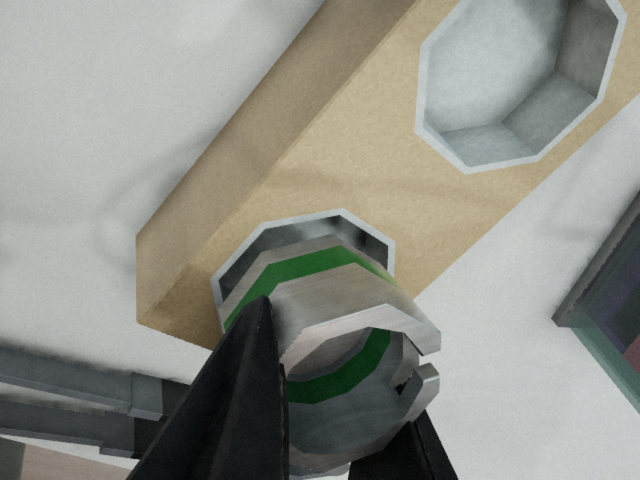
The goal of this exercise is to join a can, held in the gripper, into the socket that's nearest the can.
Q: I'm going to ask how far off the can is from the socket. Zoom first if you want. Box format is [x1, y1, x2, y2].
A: [150, 110, 520, 480]
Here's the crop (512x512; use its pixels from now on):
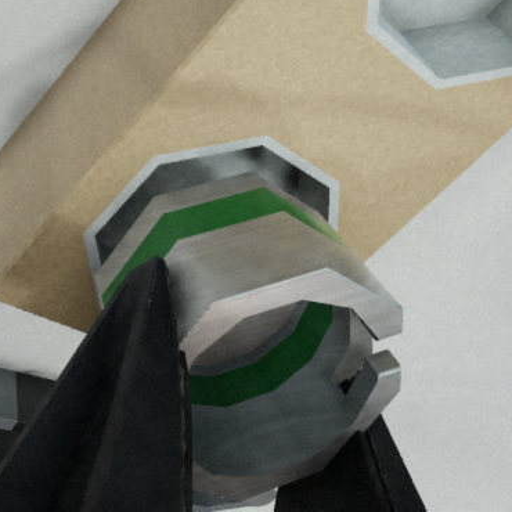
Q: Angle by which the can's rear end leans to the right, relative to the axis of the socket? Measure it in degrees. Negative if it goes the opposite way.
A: 8
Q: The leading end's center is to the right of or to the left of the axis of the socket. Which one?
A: left
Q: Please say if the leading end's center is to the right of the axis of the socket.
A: no
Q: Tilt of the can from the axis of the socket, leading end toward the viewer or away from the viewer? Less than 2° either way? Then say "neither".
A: away
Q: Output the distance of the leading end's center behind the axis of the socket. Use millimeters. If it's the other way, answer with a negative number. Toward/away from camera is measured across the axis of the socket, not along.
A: 1
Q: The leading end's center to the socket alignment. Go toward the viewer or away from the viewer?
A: toward
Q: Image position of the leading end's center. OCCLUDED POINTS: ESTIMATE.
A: (215, 280)
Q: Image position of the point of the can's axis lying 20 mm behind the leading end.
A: (255, 351)
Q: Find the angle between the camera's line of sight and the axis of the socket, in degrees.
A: 45
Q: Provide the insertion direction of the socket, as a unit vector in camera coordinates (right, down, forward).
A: [-0.25, -0.60, 0.76]
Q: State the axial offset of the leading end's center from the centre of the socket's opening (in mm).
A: 7
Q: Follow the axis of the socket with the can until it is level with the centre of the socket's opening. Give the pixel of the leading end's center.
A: (206, 254)
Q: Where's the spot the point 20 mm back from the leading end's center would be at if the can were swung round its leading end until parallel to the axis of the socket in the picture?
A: (243, 367)
